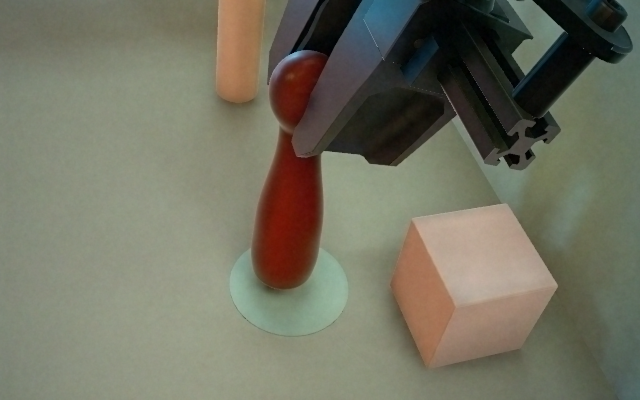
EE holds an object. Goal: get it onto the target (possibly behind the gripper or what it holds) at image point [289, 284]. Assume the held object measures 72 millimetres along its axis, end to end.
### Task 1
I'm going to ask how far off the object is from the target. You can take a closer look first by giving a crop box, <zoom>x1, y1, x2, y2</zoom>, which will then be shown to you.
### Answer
<zoom>120, 80, 440, 400</zoom>
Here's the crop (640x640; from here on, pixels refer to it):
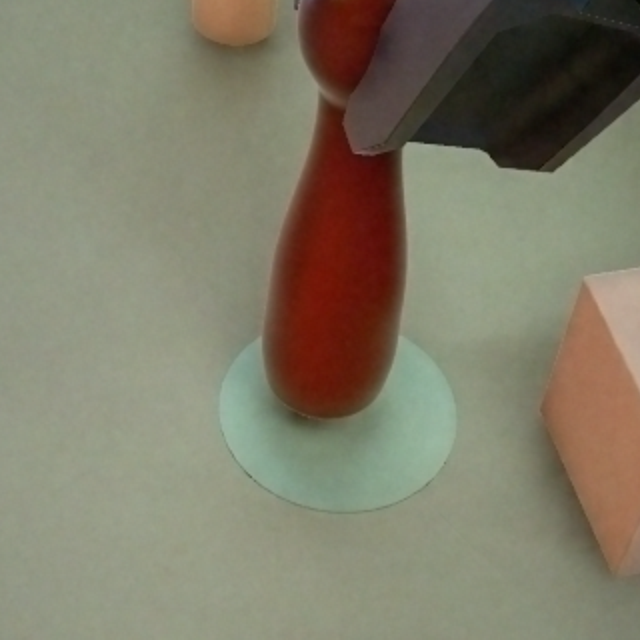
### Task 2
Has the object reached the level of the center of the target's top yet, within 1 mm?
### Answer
no
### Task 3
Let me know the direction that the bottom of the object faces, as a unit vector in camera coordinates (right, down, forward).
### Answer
[-0.13, 0.70, 0.71]
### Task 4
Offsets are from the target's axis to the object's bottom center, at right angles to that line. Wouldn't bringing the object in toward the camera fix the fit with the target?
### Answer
Yes
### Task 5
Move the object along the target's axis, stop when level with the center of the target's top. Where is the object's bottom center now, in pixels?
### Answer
x=322, y=387
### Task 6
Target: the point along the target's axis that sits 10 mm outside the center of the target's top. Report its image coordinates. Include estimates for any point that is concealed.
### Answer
x=346, y=365
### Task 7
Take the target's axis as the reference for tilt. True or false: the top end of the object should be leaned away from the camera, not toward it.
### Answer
False
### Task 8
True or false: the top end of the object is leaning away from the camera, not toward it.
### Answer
True
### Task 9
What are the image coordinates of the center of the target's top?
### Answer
x=339, y=408
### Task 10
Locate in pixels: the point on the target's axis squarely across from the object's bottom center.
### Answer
x=341, y=395
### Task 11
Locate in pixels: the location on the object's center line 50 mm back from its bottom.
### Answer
x=362, y=107
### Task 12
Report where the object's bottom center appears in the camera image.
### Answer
x=324, y=374
